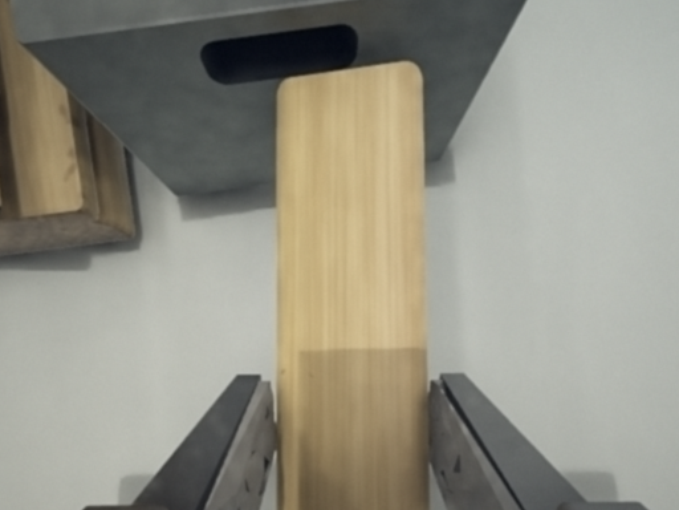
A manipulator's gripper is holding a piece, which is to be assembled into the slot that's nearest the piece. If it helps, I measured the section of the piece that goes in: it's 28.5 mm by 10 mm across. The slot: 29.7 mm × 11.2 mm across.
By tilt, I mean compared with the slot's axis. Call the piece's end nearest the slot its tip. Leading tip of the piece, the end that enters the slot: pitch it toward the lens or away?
Toward the lens
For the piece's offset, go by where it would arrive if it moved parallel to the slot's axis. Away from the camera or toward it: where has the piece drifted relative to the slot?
Away from it
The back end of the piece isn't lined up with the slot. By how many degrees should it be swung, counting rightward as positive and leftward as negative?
+7°
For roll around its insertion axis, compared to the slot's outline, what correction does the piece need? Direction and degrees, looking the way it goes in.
Clockwise 10°
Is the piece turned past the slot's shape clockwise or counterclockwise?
counterclockwise
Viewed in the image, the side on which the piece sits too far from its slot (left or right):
Right
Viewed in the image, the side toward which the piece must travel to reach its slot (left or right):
Left
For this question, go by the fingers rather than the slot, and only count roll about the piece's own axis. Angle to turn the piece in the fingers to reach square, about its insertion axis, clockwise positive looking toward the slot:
+10°
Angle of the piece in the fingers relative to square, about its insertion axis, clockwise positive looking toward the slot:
-10°
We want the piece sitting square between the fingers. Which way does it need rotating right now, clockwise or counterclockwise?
It needs rotating clockwise, by 10°.
